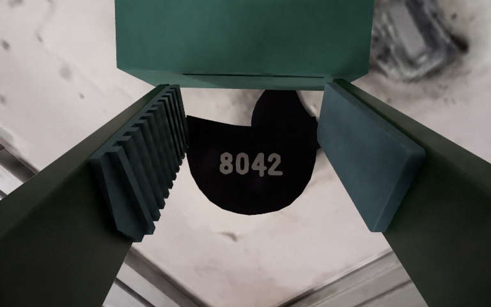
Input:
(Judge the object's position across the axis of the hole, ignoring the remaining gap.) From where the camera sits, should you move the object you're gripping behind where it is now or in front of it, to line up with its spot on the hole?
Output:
In front
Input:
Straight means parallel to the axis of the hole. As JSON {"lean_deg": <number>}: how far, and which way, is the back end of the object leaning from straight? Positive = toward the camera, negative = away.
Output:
{"lean_deg": 10}
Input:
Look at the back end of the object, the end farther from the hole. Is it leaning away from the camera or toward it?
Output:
Toward it
